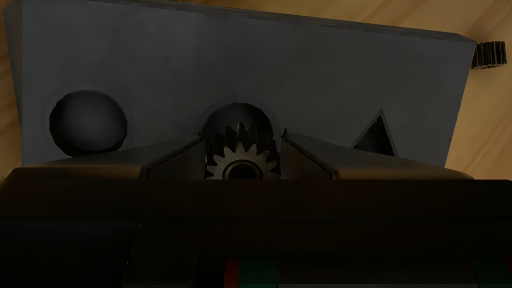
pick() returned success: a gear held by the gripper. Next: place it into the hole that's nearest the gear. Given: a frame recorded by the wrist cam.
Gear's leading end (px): [243, 154]
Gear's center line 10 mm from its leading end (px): [242, 172]
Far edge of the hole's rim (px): [248, 168]
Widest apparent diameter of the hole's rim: 72 px
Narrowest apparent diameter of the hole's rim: 67 px
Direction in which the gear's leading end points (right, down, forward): [0.00, -0.41, 0.91]
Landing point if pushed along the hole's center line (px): [237, 137]
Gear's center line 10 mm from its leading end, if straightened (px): [248, 170]
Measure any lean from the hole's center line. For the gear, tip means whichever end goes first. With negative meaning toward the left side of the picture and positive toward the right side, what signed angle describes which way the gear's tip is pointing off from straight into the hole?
+9°
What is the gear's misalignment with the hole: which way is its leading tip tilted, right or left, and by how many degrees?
Right, 9 degrees
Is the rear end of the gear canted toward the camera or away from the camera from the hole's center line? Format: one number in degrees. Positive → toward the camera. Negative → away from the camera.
-1
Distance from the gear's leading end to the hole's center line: 0.0 mm
